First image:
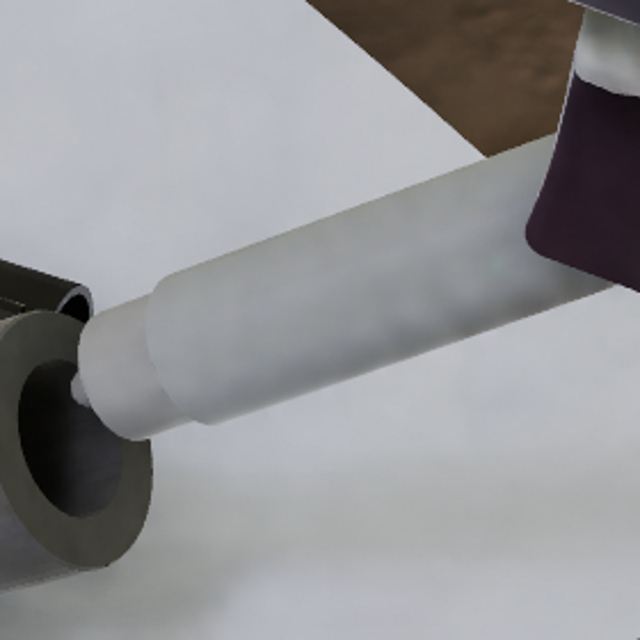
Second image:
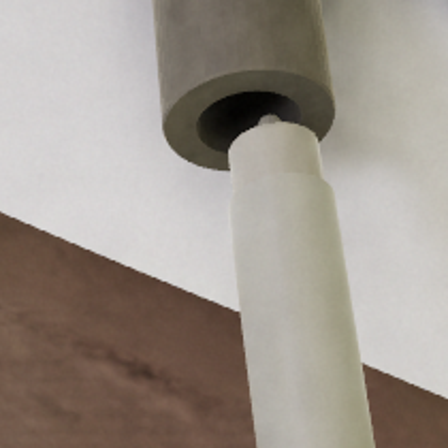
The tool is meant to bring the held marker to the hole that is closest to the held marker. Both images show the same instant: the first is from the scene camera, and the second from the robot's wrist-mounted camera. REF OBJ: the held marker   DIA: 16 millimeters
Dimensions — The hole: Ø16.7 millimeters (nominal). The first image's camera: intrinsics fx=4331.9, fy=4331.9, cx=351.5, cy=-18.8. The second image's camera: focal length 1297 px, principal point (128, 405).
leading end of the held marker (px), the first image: (75, 392)
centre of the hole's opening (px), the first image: (70, 438)
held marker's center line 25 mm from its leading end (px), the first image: (264, 325)
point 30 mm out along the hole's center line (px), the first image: (304, 370)
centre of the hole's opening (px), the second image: (249, 123)
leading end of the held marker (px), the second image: (268, 117)
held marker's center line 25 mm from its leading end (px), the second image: (287, 254)
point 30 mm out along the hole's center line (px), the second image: (268, 292)
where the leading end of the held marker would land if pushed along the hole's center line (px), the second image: (267, 108)
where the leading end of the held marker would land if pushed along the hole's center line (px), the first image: (64, 395)
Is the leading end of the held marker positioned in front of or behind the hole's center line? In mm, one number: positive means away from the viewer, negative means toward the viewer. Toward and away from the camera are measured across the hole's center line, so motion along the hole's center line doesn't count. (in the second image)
-3.2
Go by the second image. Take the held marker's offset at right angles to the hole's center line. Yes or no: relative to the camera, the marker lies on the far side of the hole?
No
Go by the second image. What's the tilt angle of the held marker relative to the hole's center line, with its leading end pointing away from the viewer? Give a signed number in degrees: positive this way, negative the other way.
2
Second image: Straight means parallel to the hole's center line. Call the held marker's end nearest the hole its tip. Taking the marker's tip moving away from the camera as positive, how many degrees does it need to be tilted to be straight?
-2°
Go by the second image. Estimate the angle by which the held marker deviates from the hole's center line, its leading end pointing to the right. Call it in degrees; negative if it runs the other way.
-1
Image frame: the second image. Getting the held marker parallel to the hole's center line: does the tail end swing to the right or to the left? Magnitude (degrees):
1° left
